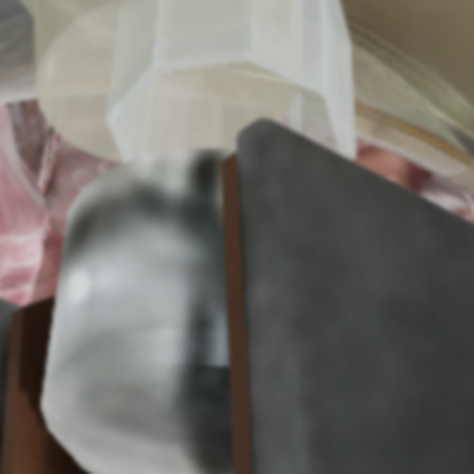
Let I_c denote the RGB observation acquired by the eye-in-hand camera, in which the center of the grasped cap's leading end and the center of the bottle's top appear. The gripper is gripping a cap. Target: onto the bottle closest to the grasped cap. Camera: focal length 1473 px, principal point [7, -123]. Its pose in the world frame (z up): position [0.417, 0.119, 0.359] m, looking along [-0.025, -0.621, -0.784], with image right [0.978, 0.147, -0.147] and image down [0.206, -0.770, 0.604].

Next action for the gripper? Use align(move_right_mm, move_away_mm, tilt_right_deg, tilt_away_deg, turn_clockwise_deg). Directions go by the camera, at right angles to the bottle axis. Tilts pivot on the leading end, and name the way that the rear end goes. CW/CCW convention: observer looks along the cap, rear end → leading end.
align(0.5, -4.1, 0, -4, 0)

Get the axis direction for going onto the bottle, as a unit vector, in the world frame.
[0.00, 0.00, -1.00]

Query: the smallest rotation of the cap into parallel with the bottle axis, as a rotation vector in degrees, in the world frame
[-4, -1, 0]

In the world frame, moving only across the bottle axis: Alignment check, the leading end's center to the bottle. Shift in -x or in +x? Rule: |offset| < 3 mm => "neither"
neither

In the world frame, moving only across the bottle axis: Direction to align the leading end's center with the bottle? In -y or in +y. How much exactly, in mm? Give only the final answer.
4.1 mm +y
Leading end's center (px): [221, 246]
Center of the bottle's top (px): [230, 138]
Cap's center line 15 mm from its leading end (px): [214, 391]
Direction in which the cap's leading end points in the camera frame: [0.14, -0.66, 0.73]
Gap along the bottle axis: 10.1 mm
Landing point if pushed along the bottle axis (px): [224, 166]
